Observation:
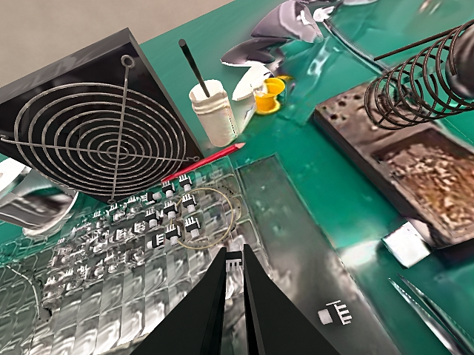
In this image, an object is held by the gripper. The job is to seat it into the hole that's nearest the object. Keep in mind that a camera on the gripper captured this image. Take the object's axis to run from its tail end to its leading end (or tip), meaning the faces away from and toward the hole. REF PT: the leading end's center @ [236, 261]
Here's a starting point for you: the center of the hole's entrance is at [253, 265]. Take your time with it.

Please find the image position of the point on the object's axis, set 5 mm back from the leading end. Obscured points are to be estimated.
[234, 258]
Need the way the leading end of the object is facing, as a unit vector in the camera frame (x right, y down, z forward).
[0.21, 0.70, 0.68]
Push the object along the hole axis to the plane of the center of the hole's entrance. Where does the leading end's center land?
[245, 266]
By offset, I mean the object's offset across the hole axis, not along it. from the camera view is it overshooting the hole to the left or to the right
to the left
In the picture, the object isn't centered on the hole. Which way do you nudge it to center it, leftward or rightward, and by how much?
Rightward, 6 mm
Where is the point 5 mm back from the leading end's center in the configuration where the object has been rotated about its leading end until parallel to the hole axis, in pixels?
[234, 260]
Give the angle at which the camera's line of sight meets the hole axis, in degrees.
11.5°
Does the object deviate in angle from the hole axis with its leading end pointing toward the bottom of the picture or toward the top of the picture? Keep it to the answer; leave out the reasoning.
down
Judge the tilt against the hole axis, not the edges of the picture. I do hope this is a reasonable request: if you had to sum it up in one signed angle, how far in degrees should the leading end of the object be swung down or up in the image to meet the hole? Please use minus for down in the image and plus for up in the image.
+12.7°
